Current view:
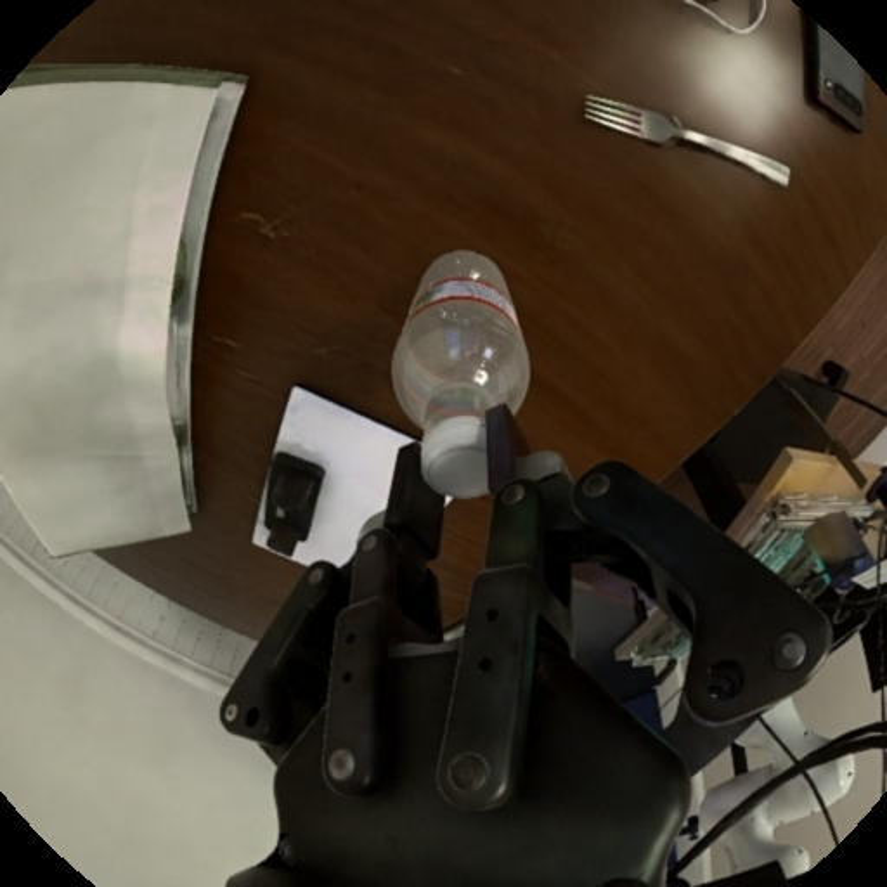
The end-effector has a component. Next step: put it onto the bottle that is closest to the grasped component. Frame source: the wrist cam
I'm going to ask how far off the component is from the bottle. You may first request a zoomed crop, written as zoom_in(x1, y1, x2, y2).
zoom_in(370, 330, 550, 510)
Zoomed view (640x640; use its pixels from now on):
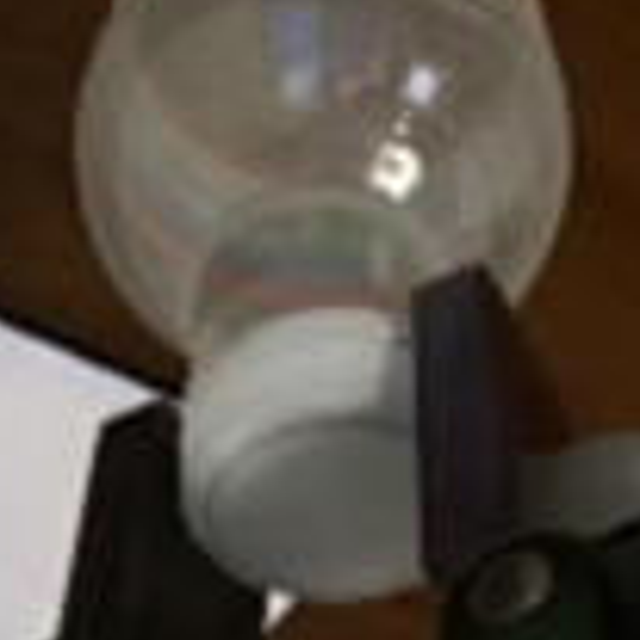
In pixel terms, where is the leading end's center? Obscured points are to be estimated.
(333, 420)
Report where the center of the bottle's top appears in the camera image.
(314, 371)
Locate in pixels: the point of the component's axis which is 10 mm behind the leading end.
(338, 499)
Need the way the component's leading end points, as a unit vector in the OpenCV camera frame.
[-0.01, -0.71, 0.71]
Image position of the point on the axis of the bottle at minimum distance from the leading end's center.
(312, 422)
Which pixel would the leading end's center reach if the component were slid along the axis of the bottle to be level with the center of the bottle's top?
(334, 369)
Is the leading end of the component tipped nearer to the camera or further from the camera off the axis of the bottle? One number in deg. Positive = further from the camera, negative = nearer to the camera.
-6.6
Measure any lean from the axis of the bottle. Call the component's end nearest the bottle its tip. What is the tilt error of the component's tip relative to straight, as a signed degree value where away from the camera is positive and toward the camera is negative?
-6.6°
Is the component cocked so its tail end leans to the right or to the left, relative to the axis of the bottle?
Right
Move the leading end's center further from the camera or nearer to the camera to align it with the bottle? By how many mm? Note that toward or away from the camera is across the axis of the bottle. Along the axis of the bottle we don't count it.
0.3 mm further
